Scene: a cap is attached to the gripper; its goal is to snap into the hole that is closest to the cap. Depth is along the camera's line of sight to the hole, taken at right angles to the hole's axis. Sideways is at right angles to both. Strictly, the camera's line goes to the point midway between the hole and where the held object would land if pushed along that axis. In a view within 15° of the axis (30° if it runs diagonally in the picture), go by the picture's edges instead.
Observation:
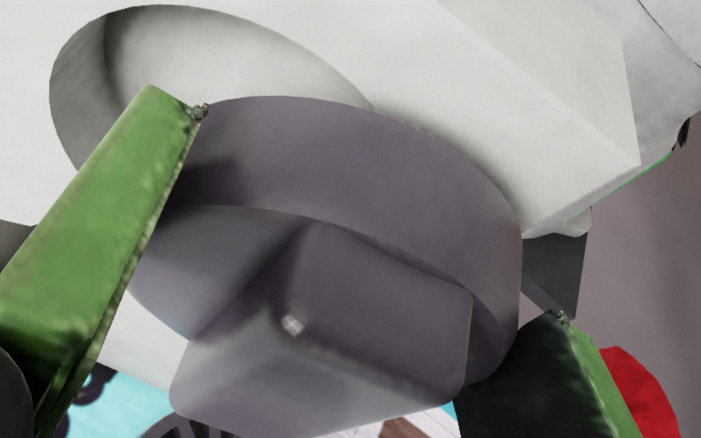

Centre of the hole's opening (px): (228, 177)
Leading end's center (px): (329, 233)
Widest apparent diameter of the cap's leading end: 385 px
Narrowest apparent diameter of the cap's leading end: 207 px
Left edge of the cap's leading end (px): (148, 166)
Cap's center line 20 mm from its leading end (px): (297, 344)
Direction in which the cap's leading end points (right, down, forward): [0.22, -0.81, 0.55]
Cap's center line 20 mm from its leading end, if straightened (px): (296, 338)
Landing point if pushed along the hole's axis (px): (337, 209)
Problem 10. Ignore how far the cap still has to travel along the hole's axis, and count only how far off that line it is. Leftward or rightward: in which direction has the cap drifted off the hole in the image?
Rightward
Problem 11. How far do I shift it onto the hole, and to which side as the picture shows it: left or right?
19 mm to the left
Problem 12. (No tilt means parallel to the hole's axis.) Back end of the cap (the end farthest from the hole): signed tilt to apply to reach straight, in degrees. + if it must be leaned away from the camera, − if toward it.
-6°
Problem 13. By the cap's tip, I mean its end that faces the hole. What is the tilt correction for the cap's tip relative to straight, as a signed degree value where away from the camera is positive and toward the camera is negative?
+6°
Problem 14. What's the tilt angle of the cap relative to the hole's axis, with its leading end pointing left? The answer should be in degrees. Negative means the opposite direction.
2
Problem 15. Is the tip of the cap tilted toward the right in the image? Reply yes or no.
no
